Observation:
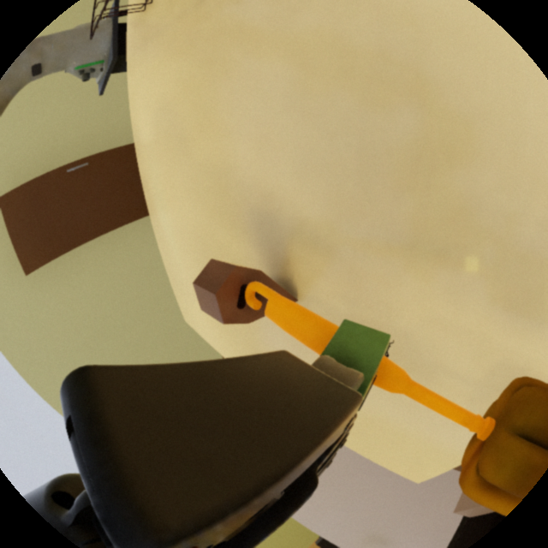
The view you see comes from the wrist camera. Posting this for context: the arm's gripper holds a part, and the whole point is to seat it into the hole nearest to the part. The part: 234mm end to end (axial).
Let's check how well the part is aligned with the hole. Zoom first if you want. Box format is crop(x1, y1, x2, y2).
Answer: crop(200, 250, 310, 360)
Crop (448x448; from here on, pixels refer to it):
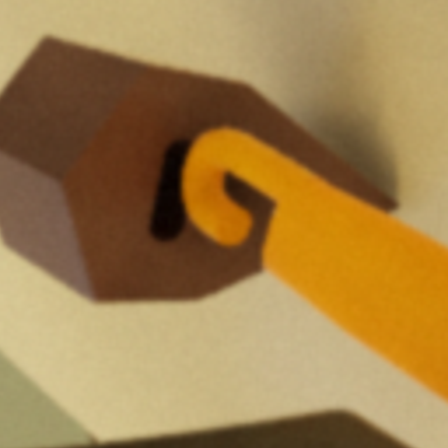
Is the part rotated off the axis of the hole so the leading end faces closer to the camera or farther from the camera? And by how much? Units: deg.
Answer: Farther, 1°
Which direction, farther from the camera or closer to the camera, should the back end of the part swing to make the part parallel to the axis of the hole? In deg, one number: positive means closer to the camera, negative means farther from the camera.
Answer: -1
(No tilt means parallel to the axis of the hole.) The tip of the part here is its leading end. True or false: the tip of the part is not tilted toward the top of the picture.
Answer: False
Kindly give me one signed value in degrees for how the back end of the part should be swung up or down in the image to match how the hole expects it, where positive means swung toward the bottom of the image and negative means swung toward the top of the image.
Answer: -8°
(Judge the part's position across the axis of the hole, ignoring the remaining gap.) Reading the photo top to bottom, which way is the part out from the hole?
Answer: Toward the top
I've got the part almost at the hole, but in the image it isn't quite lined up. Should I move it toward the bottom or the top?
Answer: bottom
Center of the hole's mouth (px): (174, 190)
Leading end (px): (193, 160)
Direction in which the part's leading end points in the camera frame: [-0.64, -0.32, 0.70]
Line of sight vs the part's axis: 42°
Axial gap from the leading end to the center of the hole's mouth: 2.9 mm
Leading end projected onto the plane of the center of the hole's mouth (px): (182, 156)
